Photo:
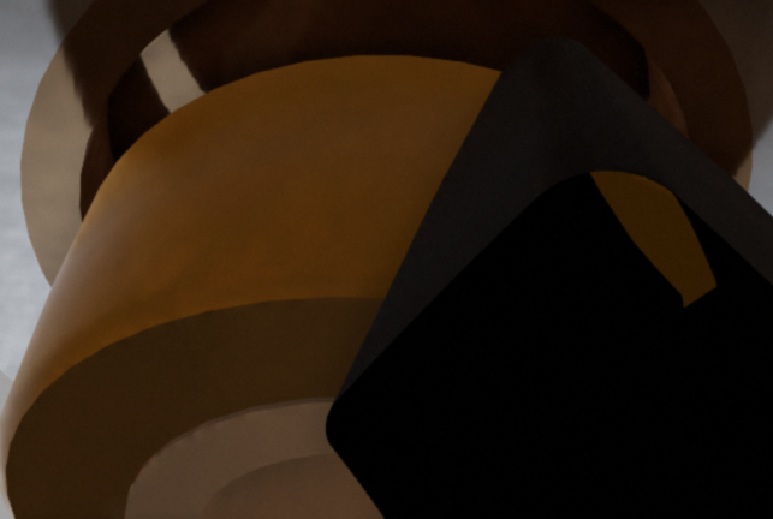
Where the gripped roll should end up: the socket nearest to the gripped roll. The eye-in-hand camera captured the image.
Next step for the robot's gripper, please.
Swing the gripped roll's rear end 6° to the right, pivoting on its leading end. Move the gripped roll 2.1 mm nearer to the camera. Then guide it straight in.
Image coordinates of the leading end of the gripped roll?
(387, 312)
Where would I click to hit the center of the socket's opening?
(385, 238)
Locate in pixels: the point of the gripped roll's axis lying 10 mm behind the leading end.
(381, 428)
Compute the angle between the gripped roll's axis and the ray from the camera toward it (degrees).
47
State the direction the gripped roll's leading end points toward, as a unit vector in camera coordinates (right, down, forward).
[0.07, -0.69, 0.72]
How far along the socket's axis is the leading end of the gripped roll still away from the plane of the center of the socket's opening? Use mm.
5.5 mm
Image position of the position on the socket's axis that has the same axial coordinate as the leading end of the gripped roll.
(389, 290)
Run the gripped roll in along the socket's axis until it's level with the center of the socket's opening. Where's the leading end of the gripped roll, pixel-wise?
(383, 259)
